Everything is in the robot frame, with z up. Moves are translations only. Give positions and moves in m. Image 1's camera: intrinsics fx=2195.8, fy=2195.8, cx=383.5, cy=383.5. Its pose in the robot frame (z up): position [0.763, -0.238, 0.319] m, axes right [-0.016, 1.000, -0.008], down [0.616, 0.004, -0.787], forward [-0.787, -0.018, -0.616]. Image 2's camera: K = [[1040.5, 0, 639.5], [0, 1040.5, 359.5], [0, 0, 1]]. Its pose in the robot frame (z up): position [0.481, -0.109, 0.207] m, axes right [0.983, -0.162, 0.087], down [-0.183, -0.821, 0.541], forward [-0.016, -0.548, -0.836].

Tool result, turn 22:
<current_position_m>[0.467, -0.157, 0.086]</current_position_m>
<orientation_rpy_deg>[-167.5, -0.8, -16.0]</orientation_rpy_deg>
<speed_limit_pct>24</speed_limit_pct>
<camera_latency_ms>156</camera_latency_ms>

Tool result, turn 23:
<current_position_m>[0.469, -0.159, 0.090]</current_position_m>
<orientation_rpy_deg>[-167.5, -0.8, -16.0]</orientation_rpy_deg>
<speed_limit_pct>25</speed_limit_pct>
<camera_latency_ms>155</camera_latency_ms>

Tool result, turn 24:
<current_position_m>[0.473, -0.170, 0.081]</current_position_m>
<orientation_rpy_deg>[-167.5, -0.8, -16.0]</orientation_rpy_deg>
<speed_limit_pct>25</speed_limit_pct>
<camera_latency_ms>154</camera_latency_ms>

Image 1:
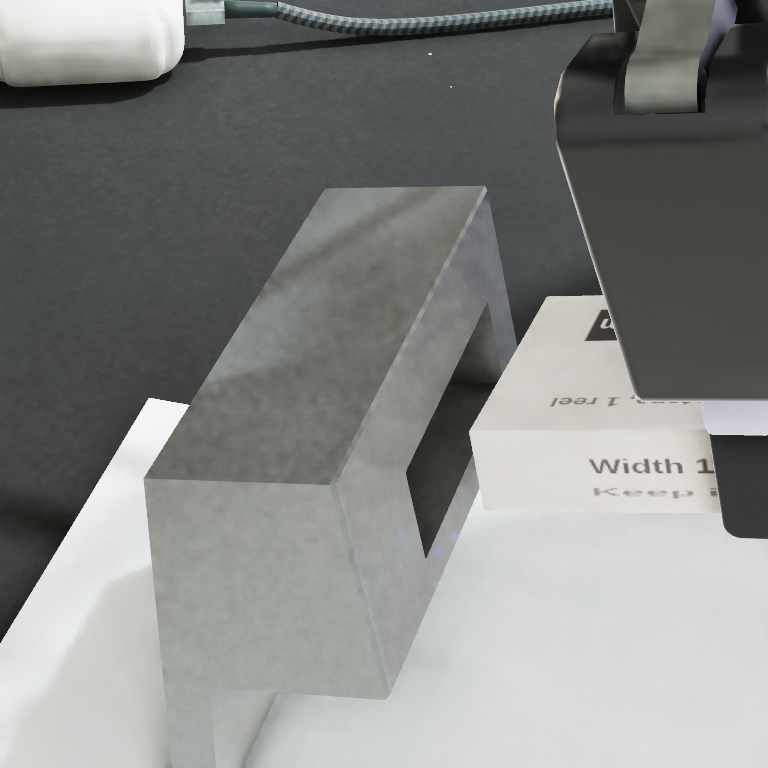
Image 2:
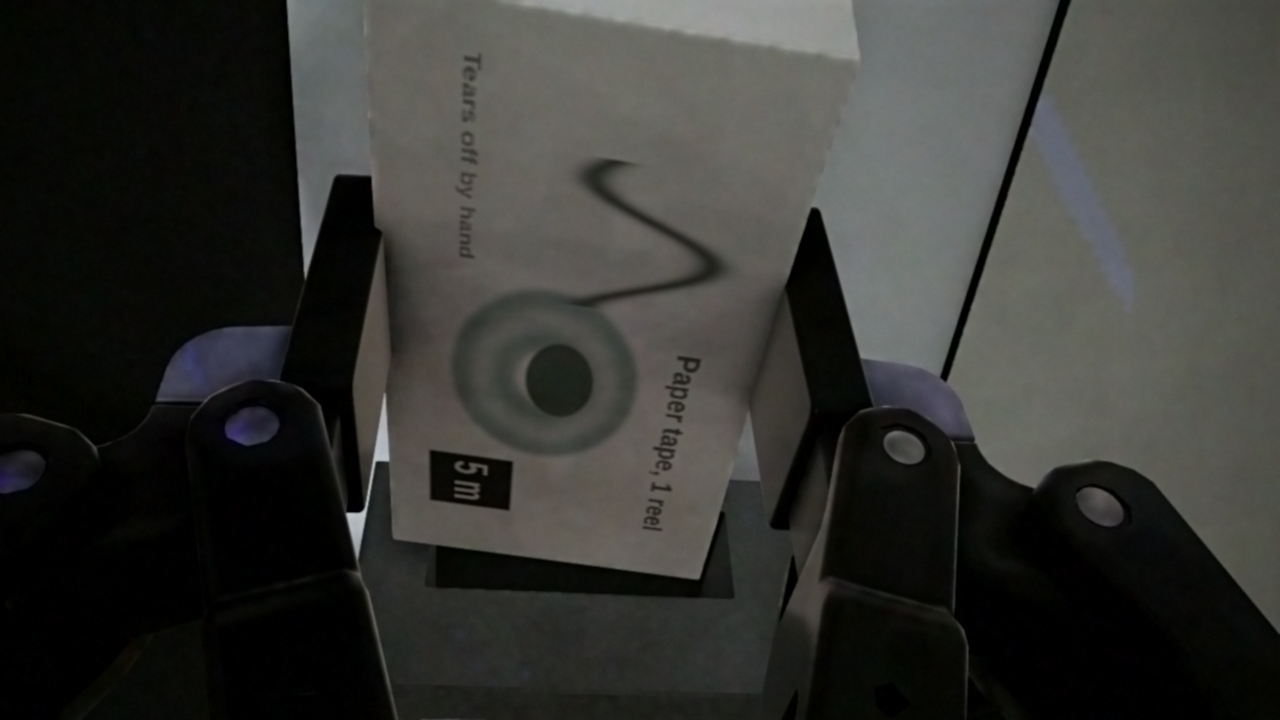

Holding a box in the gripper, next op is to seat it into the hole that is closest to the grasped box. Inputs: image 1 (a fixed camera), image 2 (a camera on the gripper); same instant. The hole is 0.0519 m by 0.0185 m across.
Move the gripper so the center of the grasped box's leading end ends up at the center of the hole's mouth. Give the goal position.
[0.476, -0.180, 0.077]
